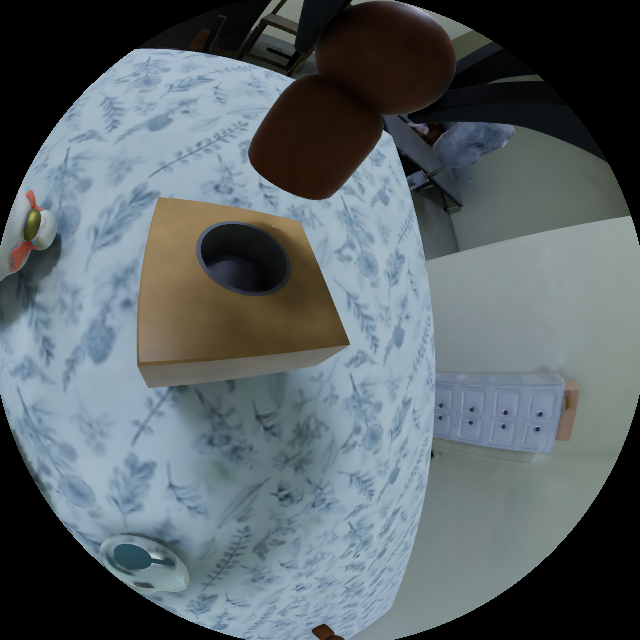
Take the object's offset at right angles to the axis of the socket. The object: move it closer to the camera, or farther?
Closer

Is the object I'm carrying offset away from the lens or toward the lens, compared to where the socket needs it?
It's offset away from the lens.

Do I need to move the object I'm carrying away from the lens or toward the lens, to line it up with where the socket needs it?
I need to move it toward the lens.

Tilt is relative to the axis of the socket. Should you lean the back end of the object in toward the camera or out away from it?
away

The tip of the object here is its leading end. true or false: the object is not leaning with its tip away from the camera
false

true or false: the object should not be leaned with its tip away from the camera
true
